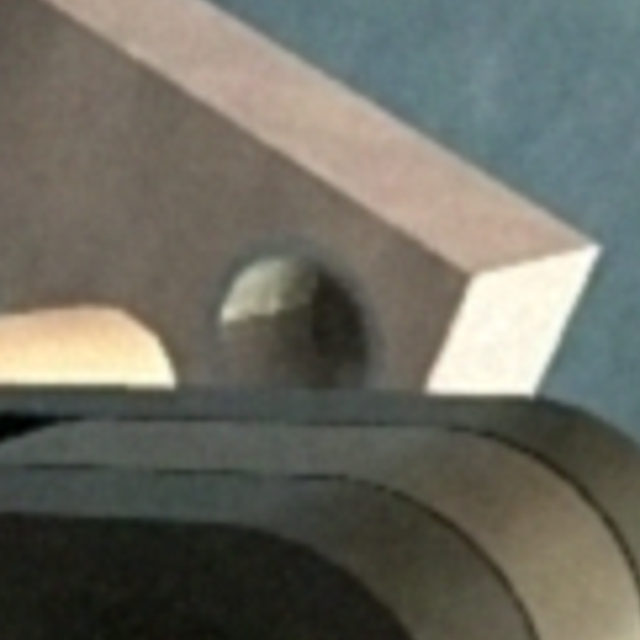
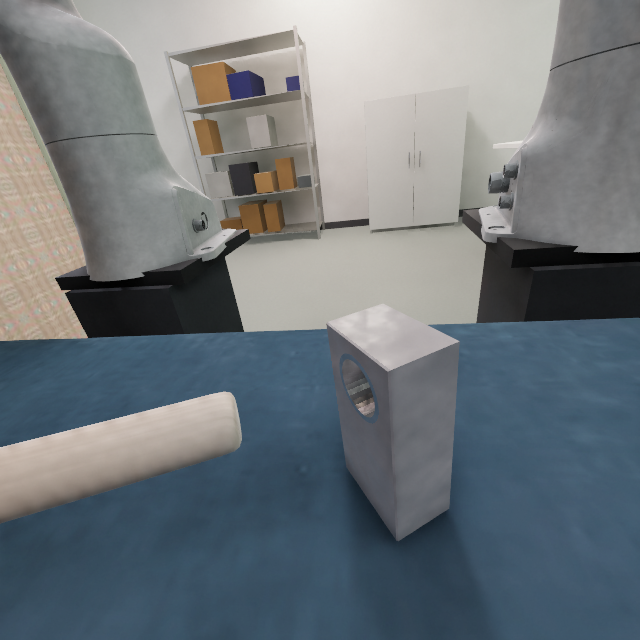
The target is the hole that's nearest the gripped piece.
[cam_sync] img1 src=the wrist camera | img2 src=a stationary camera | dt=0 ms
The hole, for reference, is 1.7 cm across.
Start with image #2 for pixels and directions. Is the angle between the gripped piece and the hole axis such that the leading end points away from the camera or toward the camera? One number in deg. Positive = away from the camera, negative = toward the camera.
-4

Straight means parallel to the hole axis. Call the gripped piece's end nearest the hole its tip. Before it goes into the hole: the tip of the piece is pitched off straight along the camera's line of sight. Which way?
Toward the lens

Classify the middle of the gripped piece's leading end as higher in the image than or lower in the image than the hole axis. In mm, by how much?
Higher, 4 mm

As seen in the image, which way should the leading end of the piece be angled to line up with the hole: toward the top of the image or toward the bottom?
top
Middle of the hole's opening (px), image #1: x=293, y=344
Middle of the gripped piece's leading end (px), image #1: x=111, y=391
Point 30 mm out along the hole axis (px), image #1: x=89, y=396
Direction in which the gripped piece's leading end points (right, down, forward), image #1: [0.61, -0.03, 0.79]
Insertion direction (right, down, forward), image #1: [0.70, -0.12, 0.70]
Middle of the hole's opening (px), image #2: x=357, y=388
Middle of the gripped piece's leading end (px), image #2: x=238, y=418
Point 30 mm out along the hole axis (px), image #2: x=253, y=432
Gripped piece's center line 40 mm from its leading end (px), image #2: x=51, y=466
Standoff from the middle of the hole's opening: 32 mm
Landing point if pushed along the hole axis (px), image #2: x=350, y=373
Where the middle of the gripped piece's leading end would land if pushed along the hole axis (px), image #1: x=331, y=335

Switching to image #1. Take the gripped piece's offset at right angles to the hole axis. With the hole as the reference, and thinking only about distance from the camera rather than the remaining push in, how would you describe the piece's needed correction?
Further from the camera

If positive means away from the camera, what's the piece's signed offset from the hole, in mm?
-4 mm
